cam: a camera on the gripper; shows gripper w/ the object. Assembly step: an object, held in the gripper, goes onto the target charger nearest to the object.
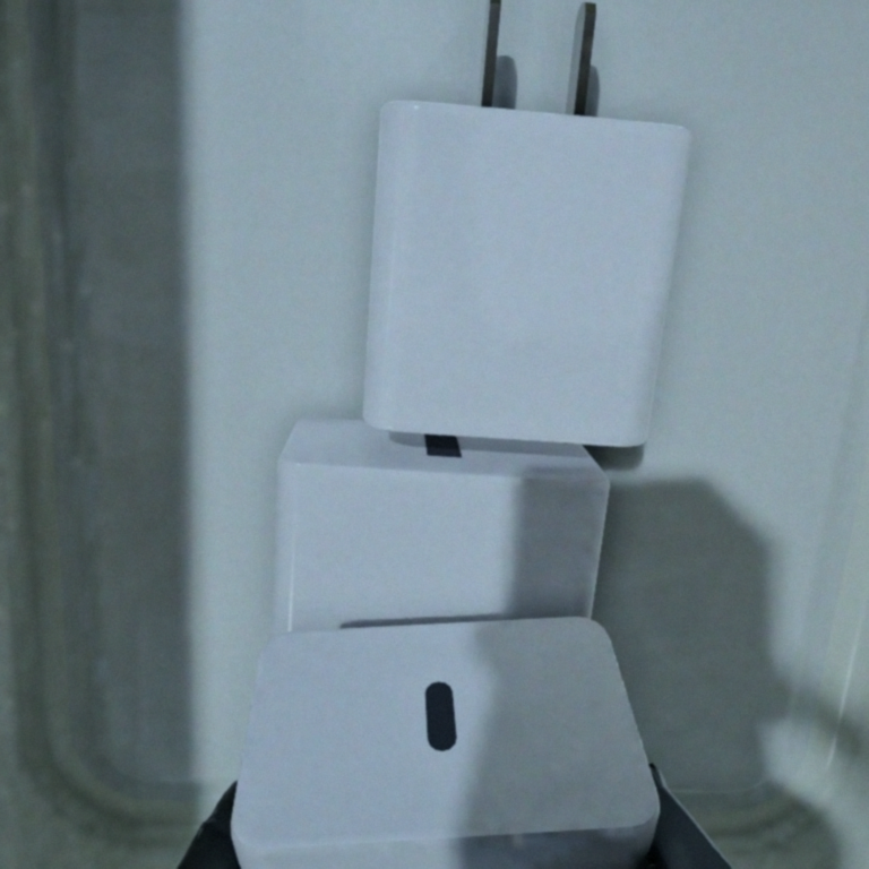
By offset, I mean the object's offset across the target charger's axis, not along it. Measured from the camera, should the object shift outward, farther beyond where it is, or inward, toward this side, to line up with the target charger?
Inward

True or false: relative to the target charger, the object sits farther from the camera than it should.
True

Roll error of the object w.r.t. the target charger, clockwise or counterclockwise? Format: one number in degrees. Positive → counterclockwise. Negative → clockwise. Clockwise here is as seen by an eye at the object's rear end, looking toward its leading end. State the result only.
6.5

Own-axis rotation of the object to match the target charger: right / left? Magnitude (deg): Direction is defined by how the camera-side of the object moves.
6.5° right

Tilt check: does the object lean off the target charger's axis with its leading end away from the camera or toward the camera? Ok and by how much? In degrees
18.4° toward

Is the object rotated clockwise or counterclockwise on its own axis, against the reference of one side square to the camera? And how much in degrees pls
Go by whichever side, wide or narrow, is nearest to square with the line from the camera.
1.4° clockwise
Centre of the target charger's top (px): [431, 655]
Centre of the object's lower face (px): [436, 735]
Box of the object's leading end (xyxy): [266, 611, 598, 835]
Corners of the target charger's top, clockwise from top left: [280, 460], [610, 481], [561, 825], [268, 814]
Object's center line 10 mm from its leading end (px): [441, 806]
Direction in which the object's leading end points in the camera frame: [-0.05, -0.55, 0.84]
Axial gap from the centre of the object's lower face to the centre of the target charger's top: 1.35 cm
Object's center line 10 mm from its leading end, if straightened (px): [440, 787]
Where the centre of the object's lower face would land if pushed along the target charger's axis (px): [432, 678]
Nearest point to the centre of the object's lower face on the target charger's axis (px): [435, 709]
